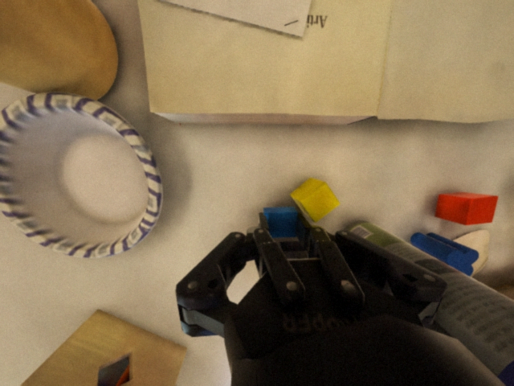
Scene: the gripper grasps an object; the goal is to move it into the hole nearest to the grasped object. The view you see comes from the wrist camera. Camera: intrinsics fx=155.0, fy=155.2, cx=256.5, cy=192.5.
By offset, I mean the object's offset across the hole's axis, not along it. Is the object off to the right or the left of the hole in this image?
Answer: The left

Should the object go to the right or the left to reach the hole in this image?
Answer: The right

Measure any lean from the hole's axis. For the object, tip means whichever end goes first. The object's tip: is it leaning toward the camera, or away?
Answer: away

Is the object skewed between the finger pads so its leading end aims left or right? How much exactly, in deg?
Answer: right, 2 degrees

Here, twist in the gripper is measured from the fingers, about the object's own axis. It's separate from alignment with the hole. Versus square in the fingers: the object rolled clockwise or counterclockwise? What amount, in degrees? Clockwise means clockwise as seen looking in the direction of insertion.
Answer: clockwise, 2 degrees

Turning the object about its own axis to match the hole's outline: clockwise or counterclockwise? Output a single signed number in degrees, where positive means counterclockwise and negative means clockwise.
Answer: 1

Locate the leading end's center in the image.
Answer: (279, 234)

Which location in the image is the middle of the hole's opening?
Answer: (298, 245)

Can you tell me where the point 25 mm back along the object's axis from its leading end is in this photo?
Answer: (279, 213)

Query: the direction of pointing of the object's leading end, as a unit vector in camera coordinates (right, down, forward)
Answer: [0.03, 0.96, 0.28]

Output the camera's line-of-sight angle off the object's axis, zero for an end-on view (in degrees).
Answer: 59 degrees

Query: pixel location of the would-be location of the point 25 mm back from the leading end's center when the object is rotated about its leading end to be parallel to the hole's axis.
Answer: (279, 212)

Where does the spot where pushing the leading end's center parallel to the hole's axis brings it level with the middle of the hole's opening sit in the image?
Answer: (279, 243)
